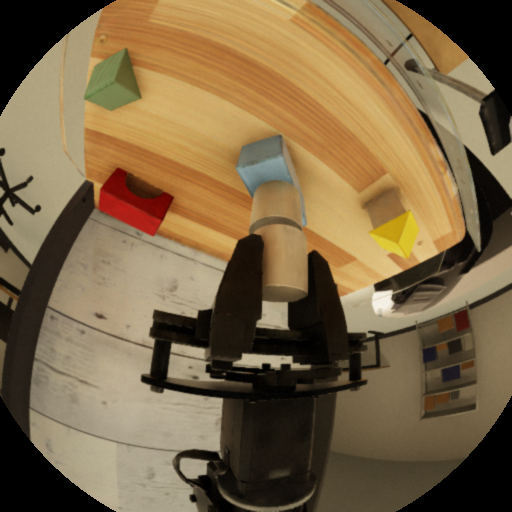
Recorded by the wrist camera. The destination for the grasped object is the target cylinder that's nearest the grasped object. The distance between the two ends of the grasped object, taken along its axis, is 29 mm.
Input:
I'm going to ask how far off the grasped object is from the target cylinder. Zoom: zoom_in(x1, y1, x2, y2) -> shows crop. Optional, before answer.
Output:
zoom_in(210, 180, 360, 330)
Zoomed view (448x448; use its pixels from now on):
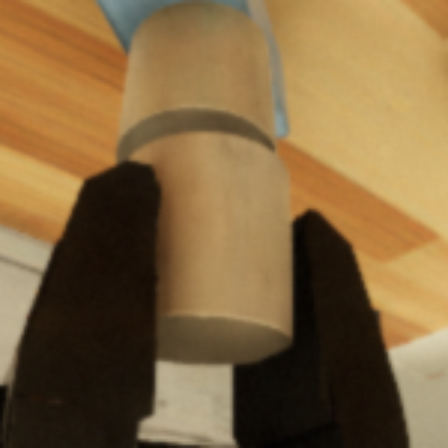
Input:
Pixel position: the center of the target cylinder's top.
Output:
(196, 164)
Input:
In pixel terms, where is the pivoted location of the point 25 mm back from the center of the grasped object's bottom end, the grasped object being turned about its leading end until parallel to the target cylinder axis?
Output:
(202, 311)
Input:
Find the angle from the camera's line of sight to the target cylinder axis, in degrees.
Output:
52°
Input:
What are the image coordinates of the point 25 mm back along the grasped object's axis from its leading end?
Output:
(200, 317)
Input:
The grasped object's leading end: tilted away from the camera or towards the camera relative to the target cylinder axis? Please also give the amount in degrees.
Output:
towards, 6°
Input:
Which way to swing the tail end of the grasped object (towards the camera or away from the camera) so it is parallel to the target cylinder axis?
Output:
towards
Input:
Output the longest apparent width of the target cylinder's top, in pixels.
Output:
162 px
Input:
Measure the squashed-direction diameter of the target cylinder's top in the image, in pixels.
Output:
101 px
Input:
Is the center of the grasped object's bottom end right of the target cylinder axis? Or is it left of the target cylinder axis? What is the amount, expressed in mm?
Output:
right, 2 mm
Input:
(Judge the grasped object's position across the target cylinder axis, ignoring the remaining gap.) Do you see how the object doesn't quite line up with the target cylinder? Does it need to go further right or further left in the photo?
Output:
It needs to go further left.
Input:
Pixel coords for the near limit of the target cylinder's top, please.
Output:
(197, 107)
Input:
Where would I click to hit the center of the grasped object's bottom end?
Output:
(206, 177)
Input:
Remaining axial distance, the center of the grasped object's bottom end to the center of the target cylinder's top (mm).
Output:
3 mm
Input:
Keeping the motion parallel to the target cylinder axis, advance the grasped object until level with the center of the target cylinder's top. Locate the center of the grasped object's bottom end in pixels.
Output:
(206, 163)
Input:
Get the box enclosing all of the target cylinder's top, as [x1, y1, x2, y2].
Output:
[115, 107, 277, 209]
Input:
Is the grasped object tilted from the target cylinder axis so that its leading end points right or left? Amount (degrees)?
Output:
0°
